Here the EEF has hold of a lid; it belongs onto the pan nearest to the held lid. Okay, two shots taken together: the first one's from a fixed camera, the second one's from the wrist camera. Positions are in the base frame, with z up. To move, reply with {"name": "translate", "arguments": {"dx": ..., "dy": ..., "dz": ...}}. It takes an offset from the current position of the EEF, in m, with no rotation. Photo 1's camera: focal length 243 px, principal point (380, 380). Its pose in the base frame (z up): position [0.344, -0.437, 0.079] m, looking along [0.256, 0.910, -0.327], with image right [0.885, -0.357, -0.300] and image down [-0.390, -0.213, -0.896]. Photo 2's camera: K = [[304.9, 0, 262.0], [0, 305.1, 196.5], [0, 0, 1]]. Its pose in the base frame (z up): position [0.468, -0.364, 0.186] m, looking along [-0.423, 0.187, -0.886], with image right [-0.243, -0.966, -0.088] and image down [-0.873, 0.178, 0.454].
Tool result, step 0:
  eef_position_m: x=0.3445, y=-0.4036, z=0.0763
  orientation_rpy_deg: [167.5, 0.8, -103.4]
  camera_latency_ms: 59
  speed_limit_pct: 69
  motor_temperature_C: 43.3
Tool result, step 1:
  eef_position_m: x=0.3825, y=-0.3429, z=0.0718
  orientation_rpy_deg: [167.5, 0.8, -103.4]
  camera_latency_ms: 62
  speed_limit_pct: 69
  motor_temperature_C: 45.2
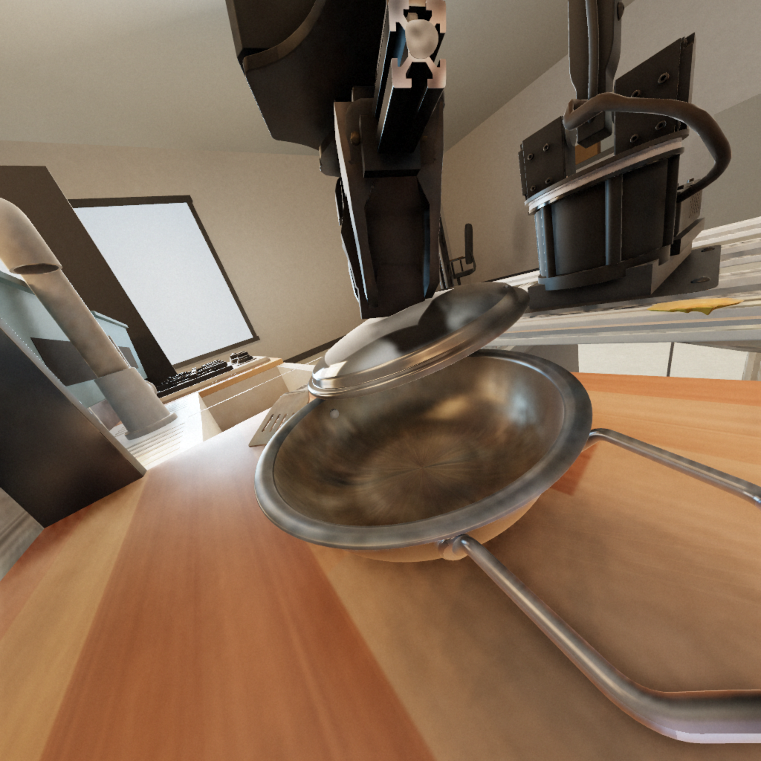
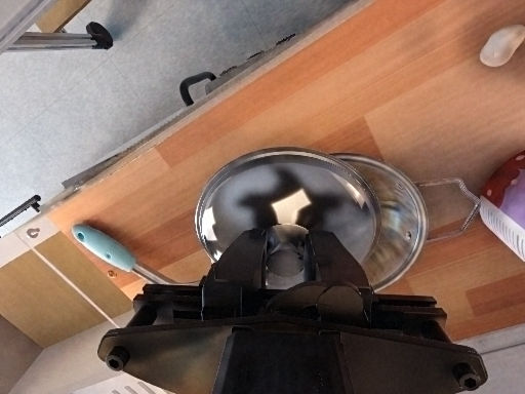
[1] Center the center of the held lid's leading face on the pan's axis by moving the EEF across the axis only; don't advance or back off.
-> {"name": "translate", "arguments": {"dx": -0.0188, "dy": -0.0233, "dz": 0.0000}}
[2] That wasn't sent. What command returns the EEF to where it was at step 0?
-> {"name": "translate", "arguments": {"dx": -0.0380, "dy": -0.0607, "dz": 0.0045}}
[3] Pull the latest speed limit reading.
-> 69%
